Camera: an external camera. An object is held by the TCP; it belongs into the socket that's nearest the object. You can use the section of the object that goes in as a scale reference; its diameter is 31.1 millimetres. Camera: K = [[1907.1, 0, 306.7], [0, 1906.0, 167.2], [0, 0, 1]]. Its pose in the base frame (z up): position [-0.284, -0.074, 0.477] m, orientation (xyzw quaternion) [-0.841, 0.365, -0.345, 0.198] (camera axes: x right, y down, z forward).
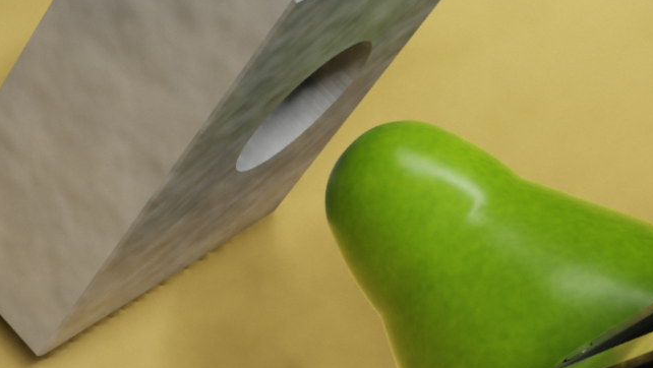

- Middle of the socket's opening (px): (304, 106)
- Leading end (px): (352, 146)
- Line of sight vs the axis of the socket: 78°
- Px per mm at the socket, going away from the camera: 1.0
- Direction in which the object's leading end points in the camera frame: [-0.69, -0.70, 0.19]
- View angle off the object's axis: 80°

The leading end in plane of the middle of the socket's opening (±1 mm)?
No
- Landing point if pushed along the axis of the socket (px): (308, 100)

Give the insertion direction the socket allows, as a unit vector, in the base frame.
[0.14, 0.99, 0.00]

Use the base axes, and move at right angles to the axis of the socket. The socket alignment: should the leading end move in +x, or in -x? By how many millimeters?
0.5 mm +x

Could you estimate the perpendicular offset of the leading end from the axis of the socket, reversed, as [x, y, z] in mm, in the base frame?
[0.5, -0.1, -2.4]

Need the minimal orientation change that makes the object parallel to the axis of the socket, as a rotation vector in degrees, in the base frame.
[1, 0, 0]

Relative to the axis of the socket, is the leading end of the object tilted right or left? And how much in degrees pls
1° left

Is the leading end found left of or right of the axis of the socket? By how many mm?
1.4 mm right

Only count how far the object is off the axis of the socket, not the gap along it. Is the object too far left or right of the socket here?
right
